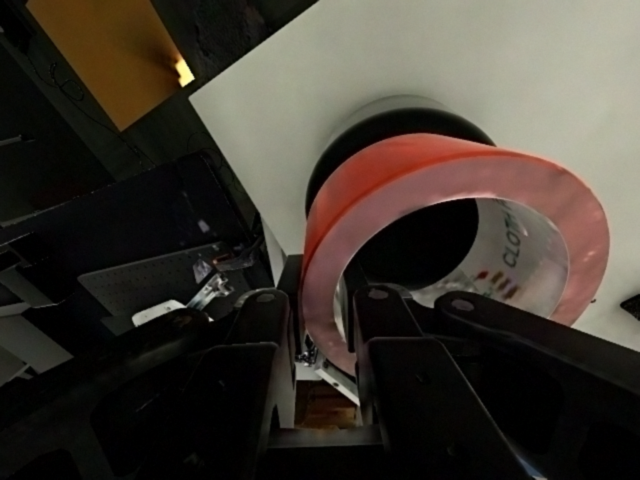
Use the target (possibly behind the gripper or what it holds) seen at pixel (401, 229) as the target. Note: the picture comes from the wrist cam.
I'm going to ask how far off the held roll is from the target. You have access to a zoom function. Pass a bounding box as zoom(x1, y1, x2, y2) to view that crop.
zoom(270, 50, 560, 340)
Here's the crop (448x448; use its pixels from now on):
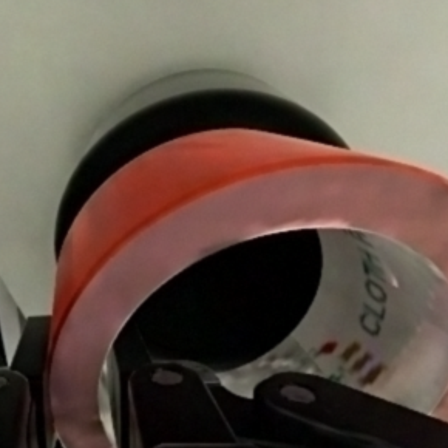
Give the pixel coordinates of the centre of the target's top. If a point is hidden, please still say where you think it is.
[202, 276]
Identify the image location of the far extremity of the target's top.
[216, 361]
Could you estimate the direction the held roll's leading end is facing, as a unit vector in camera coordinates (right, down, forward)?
[-0.01, -0.48, 0.88]
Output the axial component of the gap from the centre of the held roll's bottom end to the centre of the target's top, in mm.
12.5 mm
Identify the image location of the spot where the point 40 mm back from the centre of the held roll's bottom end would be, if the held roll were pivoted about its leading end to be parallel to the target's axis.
[217, 373]
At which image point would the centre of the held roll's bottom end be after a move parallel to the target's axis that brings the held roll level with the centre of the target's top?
[201, 272]
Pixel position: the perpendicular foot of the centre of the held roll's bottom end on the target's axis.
[205, 294]
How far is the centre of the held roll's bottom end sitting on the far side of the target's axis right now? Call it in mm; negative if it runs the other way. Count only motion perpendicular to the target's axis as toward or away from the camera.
-2.0
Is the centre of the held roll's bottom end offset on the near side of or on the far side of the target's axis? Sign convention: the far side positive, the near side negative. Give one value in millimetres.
-2.0
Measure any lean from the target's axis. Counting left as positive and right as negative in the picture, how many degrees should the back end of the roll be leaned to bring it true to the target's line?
12°
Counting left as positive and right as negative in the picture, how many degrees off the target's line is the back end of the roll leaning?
-12°
